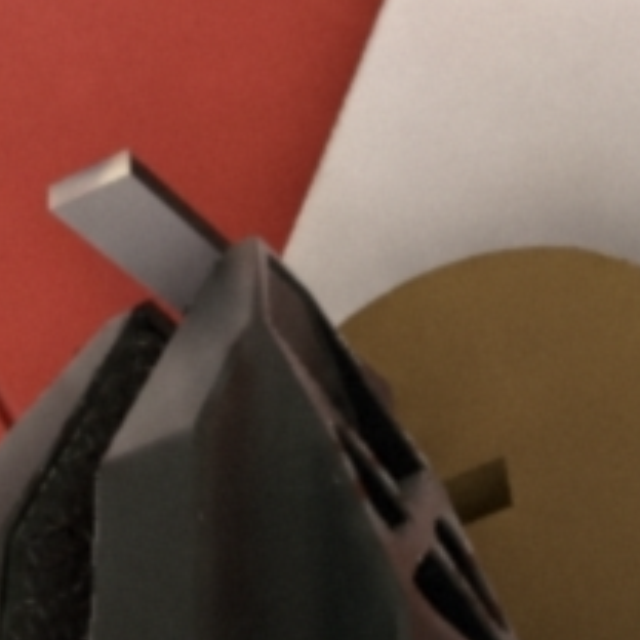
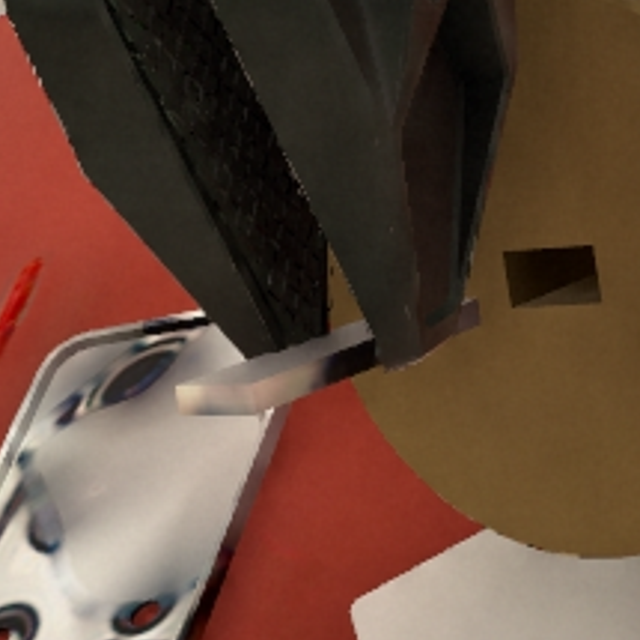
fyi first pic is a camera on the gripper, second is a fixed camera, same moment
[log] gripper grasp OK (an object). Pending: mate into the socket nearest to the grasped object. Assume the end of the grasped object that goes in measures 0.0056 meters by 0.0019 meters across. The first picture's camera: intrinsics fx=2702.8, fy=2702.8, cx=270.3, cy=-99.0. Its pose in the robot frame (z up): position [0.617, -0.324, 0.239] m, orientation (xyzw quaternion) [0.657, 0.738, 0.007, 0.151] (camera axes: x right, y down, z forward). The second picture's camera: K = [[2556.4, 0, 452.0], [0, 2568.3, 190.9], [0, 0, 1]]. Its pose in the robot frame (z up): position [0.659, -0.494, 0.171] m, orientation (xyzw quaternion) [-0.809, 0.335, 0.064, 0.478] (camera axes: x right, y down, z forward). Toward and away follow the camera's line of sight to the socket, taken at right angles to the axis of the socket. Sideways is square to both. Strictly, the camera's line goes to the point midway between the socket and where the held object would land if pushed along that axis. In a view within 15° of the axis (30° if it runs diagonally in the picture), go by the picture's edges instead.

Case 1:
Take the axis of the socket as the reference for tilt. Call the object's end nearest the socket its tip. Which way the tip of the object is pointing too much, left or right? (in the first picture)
It points too much to the right.

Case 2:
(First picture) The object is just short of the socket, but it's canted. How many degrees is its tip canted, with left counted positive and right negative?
-5°

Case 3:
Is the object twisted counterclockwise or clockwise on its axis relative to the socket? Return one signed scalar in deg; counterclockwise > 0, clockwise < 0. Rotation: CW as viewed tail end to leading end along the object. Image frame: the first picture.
-1

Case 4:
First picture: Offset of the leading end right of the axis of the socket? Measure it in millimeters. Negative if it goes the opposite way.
-0.5

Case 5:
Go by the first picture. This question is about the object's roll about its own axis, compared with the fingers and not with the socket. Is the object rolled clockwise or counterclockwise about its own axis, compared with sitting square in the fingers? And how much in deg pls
2° clockwise
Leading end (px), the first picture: (364, 409)
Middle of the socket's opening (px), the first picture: (458, 501)
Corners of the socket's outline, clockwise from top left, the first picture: (405, 496), (504, 455), (513, 505), (412, 547)
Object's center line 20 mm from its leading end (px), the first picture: (196, 264)
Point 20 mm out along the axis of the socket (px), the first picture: (321, 353)
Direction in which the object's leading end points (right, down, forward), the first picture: [0.56, 0.58, 0.59]
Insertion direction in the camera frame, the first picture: [0.50, 0.63, 0.59]
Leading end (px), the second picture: (455, 308)
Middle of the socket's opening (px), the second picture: (551, 277)
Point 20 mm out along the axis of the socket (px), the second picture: (404, 335)
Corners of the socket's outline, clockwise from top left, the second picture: (502, 251), (593, 244), (602, 303), (511, 308)
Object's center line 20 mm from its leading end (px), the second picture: (305, 364)
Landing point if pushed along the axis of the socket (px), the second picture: (553, 270)
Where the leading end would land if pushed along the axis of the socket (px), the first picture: (456, 508)
